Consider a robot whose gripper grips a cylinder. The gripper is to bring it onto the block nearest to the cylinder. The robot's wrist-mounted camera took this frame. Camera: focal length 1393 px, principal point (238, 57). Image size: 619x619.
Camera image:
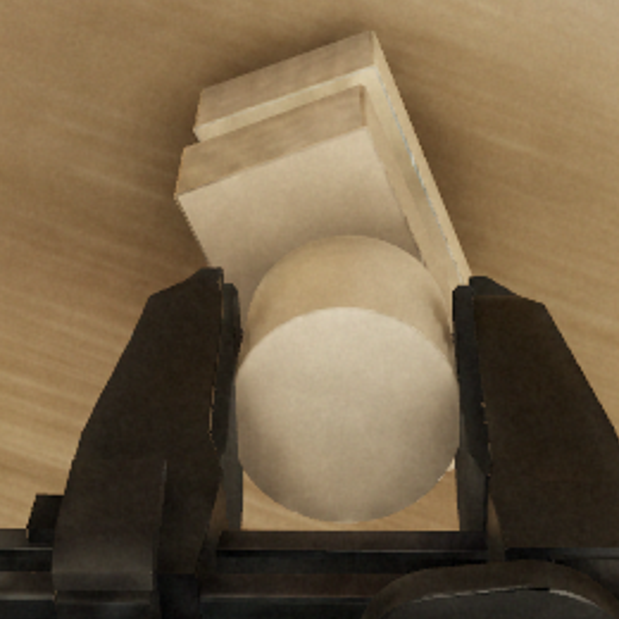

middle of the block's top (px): (345, 329)
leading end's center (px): (347, 328)
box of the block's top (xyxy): [171, 125, 507, 509]
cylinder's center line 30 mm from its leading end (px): (346, 412)
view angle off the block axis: 34°
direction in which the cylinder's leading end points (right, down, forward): [0.08, -0.16, 0.98]
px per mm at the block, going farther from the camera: 5.7
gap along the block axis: 4.4 mm
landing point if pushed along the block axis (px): (347, 311)
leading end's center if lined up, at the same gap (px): (345, 346)

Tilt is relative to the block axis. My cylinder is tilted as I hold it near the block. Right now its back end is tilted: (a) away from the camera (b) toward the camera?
b

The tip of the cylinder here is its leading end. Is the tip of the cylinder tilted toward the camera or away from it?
away

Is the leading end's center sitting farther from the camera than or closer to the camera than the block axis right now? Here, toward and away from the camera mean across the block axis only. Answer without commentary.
closer

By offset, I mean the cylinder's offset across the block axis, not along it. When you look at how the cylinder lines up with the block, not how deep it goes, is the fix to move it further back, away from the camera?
Yes

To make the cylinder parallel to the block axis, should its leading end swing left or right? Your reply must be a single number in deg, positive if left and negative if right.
+1
